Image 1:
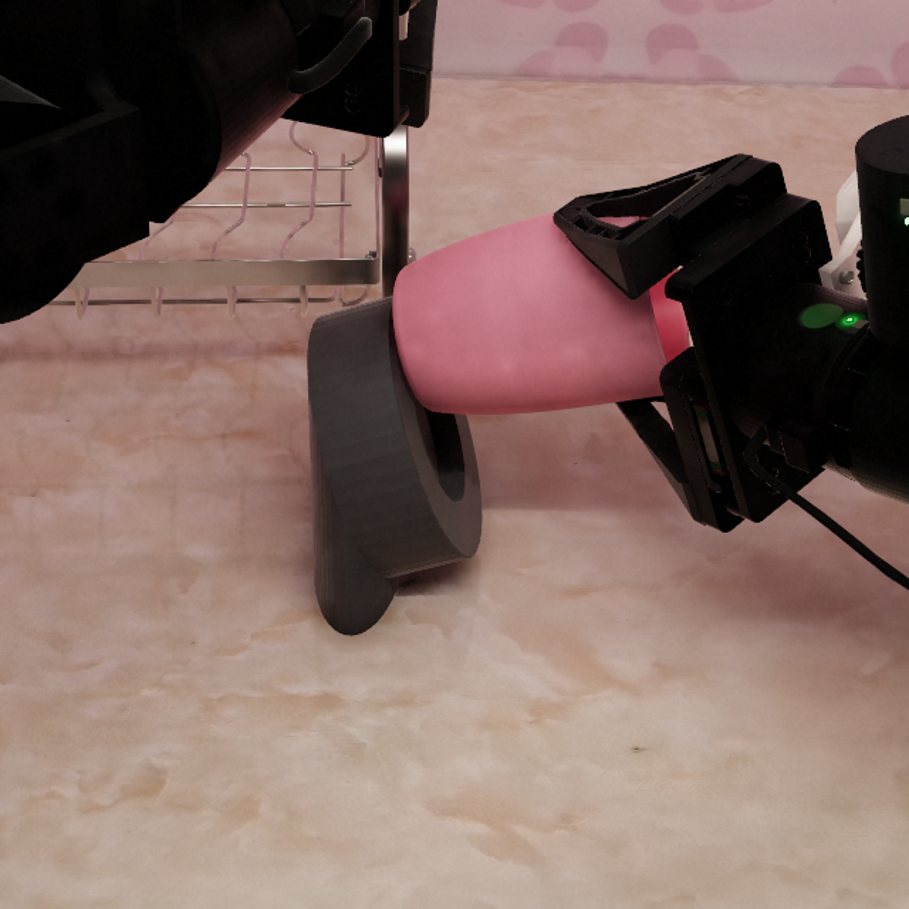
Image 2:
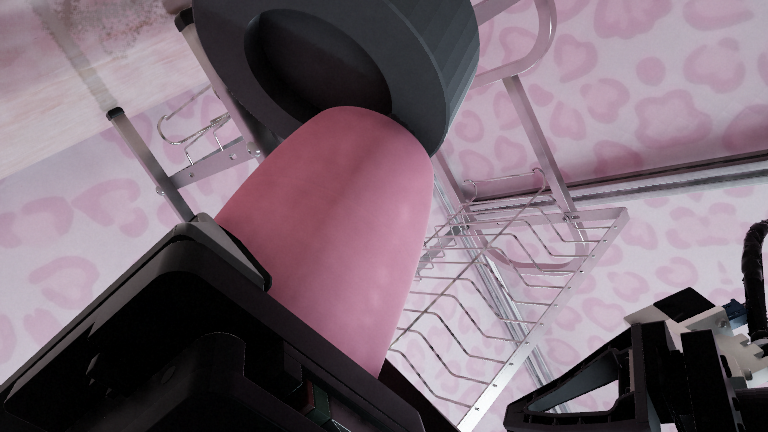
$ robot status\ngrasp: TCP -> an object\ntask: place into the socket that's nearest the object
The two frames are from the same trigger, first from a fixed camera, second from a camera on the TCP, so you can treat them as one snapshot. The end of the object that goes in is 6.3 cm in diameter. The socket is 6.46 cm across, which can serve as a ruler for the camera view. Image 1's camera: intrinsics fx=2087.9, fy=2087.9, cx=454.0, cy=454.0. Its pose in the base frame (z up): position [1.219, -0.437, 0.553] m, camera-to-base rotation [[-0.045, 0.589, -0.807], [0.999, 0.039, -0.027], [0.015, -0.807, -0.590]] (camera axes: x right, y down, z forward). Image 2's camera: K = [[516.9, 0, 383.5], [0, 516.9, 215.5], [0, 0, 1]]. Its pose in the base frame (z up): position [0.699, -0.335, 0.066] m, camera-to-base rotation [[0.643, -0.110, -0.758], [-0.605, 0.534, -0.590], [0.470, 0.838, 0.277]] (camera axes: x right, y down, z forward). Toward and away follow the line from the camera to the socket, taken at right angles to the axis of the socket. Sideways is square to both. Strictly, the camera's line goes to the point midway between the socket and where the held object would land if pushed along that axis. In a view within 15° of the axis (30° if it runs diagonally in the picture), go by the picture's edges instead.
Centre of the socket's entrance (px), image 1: [438, 425]
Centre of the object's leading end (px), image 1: [414, 340]
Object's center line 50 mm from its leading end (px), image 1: [535, 316]
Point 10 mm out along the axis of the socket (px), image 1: [461, 418]
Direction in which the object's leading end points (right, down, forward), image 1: [-0.95, 0.17, 0.27]
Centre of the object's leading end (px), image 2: [372, 155]
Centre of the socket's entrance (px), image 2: [316, 81]
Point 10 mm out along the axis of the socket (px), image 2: [304, 99]
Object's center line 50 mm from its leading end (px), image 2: [320, 247]
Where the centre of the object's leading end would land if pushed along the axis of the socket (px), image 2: [375, 149]
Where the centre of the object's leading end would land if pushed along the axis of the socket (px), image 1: [405, 342]
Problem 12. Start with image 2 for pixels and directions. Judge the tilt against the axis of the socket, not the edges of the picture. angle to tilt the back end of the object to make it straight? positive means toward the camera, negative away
-5°
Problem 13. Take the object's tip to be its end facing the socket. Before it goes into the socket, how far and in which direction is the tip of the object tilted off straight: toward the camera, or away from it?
5° away from the camera
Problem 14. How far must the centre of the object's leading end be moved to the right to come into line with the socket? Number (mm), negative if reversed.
-34.8
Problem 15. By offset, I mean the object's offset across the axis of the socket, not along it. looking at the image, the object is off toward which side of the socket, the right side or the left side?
the right side
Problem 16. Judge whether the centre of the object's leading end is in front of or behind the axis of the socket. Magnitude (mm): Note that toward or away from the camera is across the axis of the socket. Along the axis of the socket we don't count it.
Behind, 17.7 mm
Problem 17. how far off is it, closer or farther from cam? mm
farther, 17.7 mm
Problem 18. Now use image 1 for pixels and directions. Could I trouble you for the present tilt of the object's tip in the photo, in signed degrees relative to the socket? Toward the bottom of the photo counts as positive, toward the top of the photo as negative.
-4°
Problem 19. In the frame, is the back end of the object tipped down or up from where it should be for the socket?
down
